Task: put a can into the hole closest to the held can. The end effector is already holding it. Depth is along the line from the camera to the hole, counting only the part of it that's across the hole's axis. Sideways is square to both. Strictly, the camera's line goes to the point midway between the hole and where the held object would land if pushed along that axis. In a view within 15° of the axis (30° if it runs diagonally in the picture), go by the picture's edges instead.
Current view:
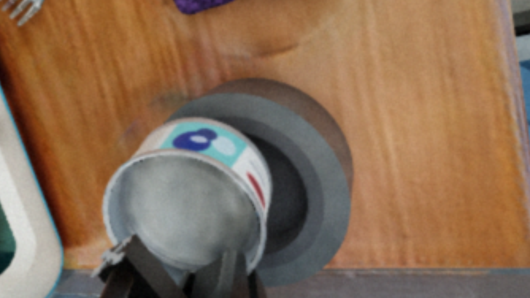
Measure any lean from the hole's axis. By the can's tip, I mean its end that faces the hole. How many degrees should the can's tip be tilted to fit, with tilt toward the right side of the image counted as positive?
10.1°
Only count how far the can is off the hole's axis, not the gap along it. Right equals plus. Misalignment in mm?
-18 mm
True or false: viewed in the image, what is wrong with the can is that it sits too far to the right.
False
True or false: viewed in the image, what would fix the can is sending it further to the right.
True
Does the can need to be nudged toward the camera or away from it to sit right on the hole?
Away from it
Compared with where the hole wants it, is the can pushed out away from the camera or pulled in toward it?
Pulled in
